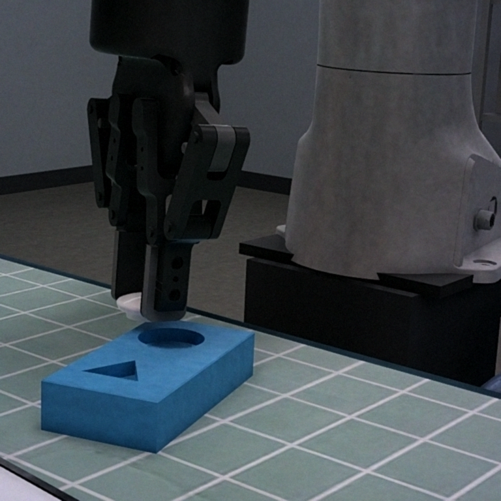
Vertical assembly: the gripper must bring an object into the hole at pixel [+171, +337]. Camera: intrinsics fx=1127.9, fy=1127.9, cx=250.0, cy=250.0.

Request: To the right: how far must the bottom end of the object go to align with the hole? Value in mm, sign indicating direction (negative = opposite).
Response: 13.2

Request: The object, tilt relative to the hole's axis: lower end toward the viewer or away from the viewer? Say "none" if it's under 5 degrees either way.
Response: none

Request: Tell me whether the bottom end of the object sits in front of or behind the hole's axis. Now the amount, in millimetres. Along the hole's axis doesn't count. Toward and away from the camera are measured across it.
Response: behind, 17.2 mm

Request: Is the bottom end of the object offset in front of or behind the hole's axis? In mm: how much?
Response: behind, 17.2 mm

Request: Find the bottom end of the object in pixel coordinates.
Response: (145, 316)

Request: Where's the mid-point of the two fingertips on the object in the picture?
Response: (148, 296)

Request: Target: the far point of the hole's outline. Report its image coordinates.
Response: (171, 328)

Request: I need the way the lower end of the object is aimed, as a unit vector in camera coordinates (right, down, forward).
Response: [-0.08, 0.98, 0.20]
